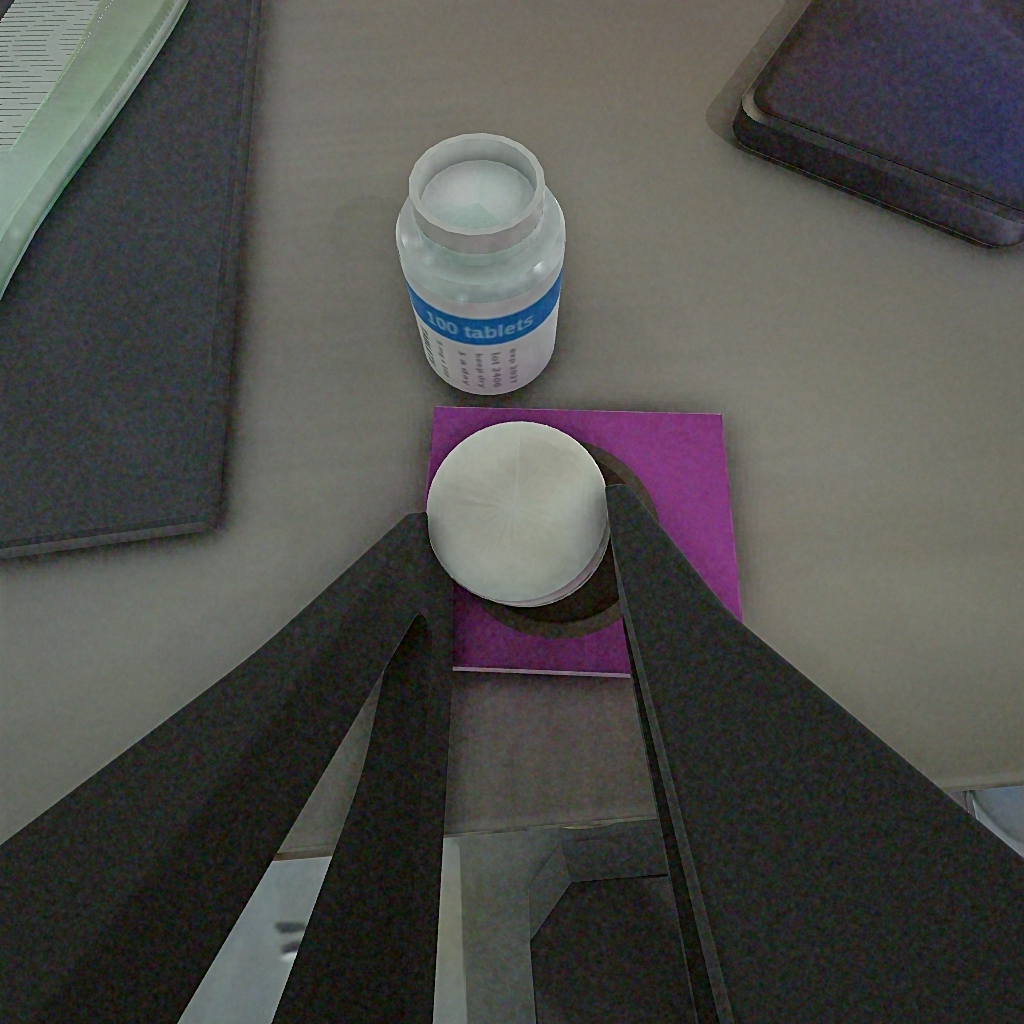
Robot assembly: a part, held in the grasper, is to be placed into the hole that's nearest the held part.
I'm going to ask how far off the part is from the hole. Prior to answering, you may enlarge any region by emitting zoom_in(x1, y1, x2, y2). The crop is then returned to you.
zoom_in(270, 290, 720, 740)
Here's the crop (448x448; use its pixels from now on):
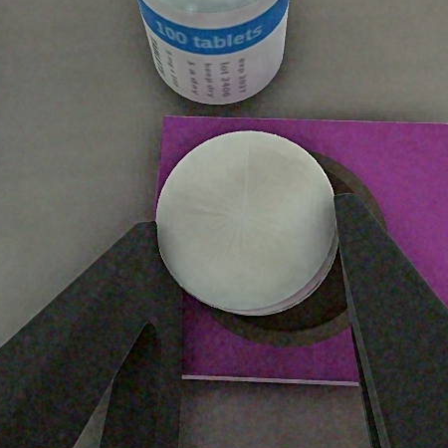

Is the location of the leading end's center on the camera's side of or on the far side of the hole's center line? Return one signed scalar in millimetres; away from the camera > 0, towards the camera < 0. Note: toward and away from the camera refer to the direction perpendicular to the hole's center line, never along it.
0.1

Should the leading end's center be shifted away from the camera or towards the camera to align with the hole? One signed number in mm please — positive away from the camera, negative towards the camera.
-0.1

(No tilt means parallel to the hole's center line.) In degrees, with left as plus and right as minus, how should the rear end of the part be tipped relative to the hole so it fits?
-7.7°

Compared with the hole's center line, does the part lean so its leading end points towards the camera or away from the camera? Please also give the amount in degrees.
Away, 9.1 degrees

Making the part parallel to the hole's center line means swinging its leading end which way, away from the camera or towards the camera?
Towards

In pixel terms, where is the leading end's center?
[254, 231]

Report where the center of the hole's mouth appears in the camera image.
[284, 240]

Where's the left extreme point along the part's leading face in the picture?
[175, 224]

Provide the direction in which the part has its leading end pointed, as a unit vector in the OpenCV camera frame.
[0.17, 0.19, 0.97]

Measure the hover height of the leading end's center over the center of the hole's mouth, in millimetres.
2.9 mm

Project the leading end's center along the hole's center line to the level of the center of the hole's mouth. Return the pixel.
[254, 236]

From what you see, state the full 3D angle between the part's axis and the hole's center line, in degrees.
11.9 degrees
